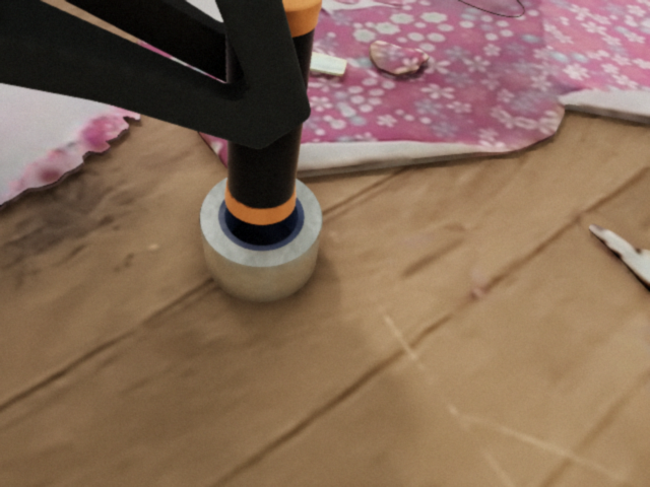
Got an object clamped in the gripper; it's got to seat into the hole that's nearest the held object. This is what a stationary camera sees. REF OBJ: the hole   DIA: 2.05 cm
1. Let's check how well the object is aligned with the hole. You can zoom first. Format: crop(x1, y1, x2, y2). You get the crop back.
crop(200, 120, 350, 270)
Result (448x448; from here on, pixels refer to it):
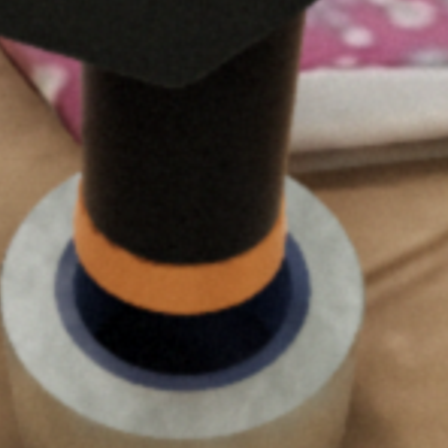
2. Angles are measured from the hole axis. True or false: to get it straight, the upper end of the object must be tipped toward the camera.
True
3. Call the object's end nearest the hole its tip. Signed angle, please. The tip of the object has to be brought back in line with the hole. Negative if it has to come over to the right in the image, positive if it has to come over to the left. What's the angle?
-3°
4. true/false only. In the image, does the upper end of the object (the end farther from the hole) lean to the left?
false
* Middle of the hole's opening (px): [184, 284]
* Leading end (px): [180, 240]
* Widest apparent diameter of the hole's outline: 219 px
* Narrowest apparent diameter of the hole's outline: 175 px
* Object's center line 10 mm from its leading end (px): [185, 157]
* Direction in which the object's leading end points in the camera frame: [-0.14, 0.64, 0.75]
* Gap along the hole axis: 7 mm
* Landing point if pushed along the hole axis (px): [180, 282]
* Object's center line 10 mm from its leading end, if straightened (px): [179, 168]
